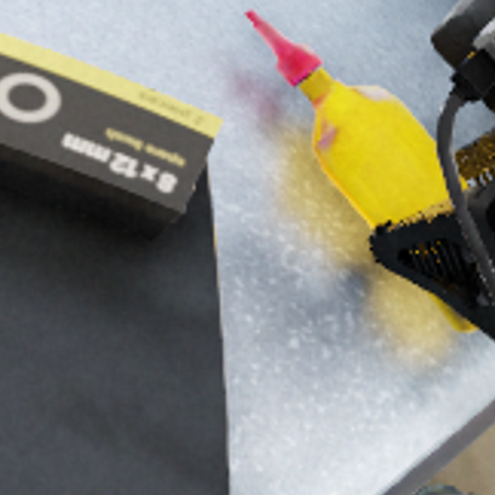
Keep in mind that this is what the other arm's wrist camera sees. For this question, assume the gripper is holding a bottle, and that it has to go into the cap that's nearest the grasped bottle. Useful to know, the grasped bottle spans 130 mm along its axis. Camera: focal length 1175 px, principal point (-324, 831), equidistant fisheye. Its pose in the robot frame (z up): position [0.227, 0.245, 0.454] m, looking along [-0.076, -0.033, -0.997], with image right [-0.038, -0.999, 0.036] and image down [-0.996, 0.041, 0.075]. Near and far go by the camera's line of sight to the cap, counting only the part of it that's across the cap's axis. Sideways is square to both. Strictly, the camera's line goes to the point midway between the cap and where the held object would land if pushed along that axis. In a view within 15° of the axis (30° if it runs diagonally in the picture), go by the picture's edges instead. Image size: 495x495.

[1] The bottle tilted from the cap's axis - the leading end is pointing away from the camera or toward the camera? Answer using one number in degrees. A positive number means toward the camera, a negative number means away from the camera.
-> 3.6
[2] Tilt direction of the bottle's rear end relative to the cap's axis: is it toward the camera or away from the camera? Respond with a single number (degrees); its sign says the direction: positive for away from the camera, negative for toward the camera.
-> 3.6
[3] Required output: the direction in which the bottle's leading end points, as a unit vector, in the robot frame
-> [0.74, 0.67, 0.04]
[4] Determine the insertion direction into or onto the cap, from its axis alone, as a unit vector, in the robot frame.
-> [0.78, 0.63, 0.01]
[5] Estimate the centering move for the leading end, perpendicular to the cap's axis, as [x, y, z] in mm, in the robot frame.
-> [2.1, -2.6, -3.0]
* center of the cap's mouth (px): (307, 74)
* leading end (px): (309, 76)
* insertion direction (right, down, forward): [-0.65, -0.75, -0.09]
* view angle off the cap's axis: 86.7°
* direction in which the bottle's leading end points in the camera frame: [-0.70, -0.71, -0.12]
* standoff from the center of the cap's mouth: 1.4 mm
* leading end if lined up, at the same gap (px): (310, 76)
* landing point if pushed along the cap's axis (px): (307, 74)
